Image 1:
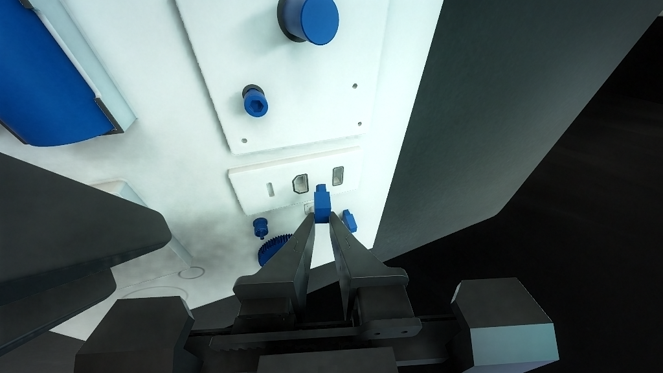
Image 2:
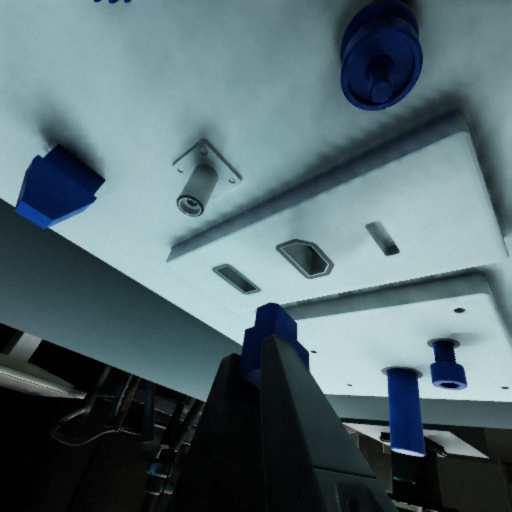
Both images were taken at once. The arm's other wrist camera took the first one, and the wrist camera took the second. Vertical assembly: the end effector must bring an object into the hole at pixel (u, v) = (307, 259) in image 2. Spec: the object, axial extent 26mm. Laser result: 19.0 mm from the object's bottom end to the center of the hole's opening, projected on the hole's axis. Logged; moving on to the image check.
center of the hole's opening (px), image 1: [300, 184]
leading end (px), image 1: [320, 190]
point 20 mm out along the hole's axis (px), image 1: [306, 199]
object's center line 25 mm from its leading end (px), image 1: [322, 215]
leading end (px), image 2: [278, 317]
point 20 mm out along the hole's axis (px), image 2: [300, 307]
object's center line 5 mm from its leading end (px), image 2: [278, 328]
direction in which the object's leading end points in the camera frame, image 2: [0.10, -0.63, 0.77]
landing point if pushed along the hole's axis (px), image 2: [286, 274]
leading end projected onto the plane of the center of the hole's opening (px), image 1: [314, 177]
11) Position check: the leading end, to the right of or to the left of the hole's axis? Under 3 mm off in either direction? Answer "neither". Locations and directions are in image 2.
left
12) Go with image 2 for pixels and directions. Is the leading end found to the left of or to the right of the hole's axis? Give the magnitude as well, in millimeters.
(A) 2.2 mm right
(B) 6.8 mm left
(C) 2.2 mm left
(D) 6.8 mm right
B
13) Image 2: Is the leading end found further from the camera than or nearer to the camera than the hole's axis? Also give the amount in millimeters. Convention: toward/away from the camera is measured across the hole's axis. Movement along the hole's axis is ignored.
further, 12.5 mm
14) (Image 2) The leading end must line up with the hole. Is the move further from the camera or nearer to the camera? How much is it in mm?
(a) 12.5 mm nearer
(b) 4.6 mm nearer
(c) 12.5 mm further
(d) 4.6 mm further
a
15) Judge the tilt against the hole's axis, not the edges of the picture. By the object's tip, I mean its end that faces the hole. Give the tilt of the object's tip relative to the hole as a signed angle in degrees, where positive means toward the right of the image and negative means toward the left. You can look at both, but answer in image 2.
-7°
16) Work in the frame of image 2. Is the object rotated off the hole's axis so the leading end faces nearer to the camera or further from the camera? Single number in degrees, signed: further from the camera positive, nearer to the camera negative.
14
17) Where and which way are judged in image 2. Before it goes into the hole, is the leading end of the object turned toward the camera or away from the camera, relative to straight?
away
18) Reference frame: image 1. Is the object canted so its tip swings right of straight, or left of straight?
Right
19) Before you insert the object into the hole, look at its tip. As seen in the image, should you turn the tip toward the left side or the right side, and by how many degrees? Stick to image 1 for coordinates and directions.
The left side, 15 degrees
